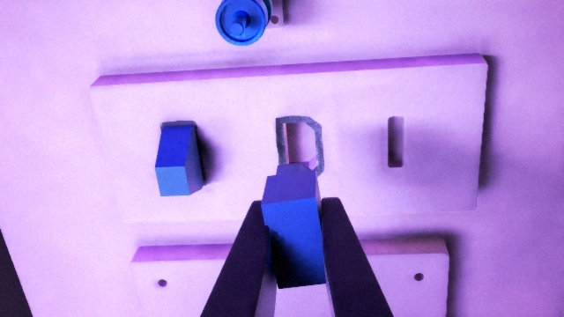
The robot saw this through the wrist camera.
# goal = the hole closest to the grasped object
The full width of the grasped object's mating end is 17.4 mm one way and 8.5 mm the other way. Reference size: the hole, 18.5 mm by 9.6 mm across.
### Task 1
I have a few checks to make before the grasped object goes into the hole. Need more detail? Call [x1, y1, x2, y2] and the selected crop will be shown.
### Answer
[180, 30, 450, 300]
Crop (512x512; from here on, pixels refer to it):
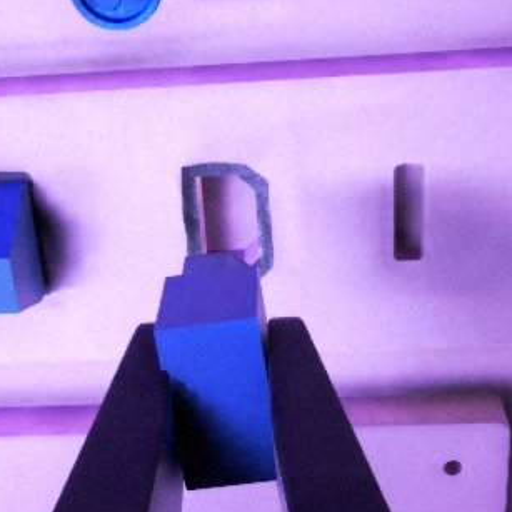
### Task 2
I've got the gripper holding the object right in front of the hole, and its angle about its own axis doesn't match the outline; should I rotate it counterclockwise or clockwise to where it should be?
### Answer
Rotate it 5° clockwise.
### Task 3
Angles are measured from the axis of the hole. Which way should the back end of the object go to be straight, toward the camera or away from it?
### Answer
Away from the camera, by 7°.
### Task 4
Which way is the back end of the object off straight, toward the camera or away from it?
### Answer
Toward the camera, by 7°.
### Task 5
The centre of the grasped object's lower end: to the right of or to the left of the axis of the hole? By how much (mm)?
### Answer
Right, 0.8 mm
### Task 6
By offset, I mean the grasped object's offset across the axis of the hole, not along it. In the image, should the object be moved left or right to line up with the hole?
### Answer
Left
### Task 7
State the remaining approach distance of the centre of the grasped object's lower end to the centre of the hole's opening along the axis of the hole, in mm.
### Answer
34.3 mm
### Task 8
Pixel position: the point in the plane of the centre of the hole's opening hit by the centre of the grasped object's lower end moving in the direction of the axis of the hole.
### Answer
(235, 200)
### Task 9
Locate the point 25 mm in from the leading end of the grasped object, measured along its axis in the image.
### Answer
(220, 405)
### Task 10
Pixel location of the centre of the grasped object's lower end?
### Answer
(227, 312)
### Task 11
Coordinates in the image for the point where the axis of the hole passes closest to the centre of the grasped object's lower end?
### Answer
(219, 342)
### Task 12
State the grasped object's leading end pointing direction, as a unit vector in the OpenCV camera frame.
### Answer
[0.06, -0.36, 0.93]
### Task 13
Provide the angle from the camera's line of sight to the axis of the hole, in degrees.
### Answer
27 degrees
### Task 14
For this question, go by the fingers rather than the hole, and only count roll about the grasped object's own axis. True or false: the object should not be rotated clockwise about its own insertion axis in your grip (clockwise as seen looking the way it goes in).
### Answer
False
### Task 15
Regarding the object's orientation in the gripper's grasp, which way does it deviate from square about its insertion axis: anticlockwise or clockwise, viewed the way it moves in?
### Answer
Anticlockwise
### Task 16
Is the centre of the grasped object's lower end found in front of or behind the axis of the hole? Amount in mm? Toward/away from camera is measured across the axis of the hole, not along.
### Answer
In front, 4.9 mm
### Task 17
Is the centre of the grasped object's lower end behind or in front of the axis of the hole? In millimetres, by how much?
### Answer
In front, 4.9 mm
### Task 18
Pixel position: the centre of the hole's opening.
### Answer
(228, 227)
